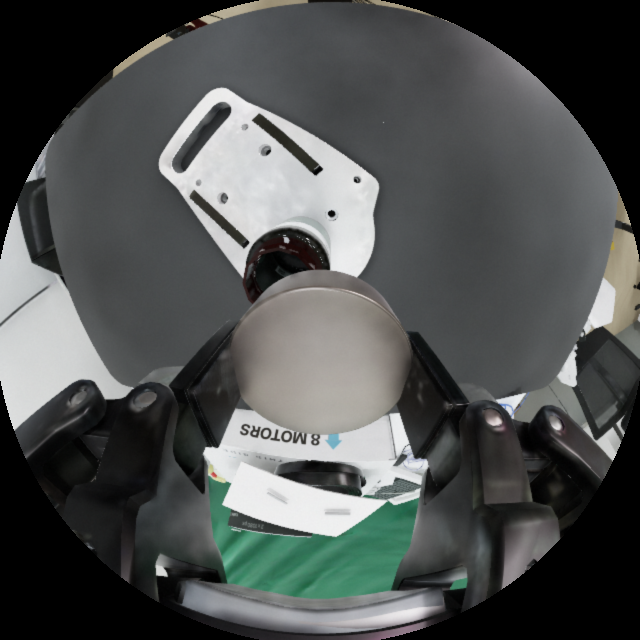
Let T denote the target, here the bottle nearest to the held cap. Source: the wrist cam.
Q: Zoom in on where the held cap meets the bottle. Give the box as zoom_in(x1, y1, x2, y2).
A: zoom_in(220, 140, 550, 470)
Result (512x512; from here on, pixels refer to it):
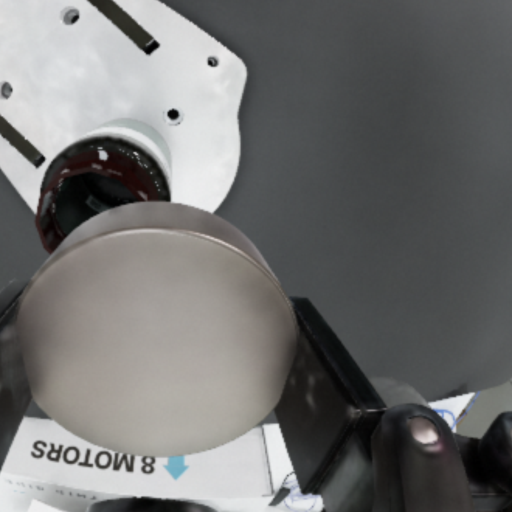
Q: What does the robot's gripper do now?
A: Swing the held cap's rear end 6.2° farther from the camera, pivoting on its leading end. Move the held cap 26.1 mm left and 13.6 mm farther from the camera. Then slide it straight on.
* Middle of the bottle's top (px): (91, 225)
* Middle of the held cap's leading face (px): (157, 320)
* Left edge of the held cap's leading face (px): (41, 284)
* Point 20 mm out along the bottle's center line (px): (79, 247)
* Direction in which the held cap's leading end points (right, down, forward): [0.04, -0.43, 0.90]
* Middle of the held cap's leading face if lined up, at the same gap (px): (38, 330)
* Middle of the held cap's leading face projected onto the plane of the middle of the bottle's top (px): (164, 214)
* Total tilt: 6.4°
